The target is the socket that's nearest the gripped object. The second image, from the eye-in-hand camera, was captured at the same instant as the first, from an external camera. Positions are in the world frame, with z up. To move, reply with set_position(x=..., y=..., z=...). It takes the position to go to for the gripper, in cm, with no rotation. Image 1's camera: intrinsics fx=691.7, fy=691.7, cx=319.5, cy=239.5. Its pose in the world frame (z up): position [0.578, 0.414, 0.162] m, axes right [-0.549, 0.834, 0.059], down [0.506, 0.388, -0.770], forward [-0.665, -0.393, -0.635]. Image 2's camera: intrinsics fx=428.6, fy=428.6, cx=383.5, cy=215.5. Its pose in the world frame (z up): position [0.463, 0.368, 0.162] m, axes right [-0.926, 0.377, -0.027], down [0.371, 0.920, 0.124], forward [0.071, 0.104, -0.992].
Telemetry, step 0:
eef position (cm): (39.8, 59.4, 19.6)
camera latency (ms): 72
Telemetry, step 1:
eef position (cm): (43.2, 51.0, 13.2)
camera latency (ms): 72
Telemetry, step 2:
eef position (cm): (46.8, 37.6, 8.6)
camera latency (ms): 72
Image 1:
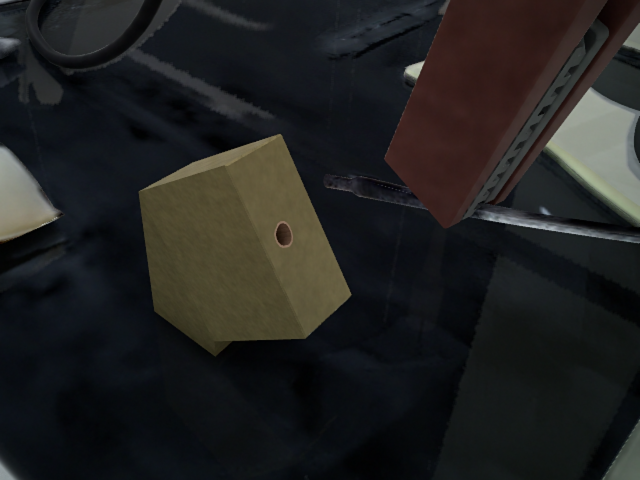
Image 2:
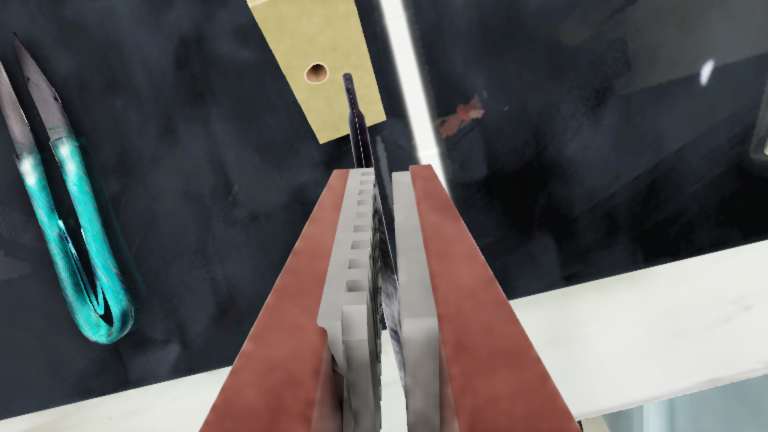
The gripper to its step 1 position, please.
set_position(x=43.2, y=51.0, z=13.2)
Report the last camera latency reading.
72 ms
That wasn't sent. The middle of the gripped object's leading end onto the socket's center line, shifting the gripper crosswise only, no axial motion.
set_position(x=47.5, y=38.1, z=7.9)
